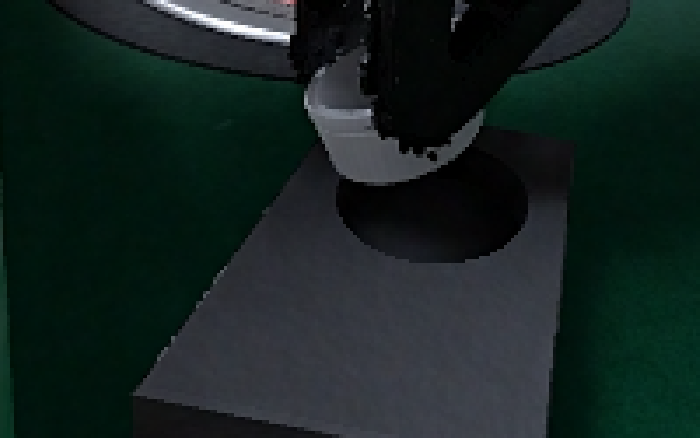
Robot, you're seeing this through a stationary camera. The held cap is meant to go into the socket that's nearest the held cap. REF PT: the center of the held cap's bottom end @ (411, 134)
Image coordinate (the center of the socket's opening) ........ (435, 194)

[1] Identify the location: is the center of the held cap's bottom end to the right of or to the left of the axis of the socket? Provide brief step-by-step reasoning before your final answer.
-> Bottom at (411, 134), socket at (435, 194)
Gap along the axis ≈ 7.5 mm
Pushed straight in, it lands at (407, 166)
Its miss has a component of 31.0 px to the left
Scale that way ≈ 5.22 px/mm
Offset = 31.0 / 5.22 = 5.9 mm
So: Left
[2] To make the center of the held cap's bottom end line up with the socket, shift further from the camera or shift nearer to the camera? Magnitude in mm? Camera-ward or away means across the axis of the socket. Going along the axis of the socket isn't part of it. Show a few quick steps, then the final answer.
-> Bottom at (411, 134), socket at (435, 194)
Gap along the axis ≈ 7.5 mm
Pushed straight in, it lands at (407, 166)
Its miss has a component of 25.7 px further from the camera
Scale that way ≈ 3.22 px/mm
Offset = 25.7 / 3.22 = 8.0 mm
So: Nearer, 8.0 mm
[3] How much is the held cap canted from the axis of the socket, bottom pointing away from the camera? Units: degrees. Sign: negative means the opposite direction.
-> 1
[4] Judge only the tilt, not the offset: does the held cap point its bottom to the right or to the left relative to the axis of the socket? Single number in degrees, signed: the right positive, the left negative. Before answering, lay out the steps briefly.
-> Bottom at (411, 134)
10 mm back along its center line: (395, 91)
If it were straight, that would be at (416, 89)
The difference has a component of 20.1 px to the left
At about 5.36 px/mm, that's 20.1 / 5.36 = 3.8 mm
Its upper end leans asin(3.8 / 10) = 22° that way, so its bottom points to the right
So: 22
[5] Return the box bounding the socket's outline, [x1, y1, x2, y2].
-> [336, 139, 529, 263]
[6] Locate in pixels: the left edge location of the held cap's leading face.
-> (336, 152)
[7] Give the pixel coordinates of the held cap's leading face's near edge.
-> (404, 184)
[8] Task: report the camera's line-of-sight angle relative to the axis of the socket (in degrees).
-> 52 deg
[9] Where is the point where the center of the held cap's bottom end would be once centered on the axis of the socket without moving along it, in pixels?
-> (439, 161)
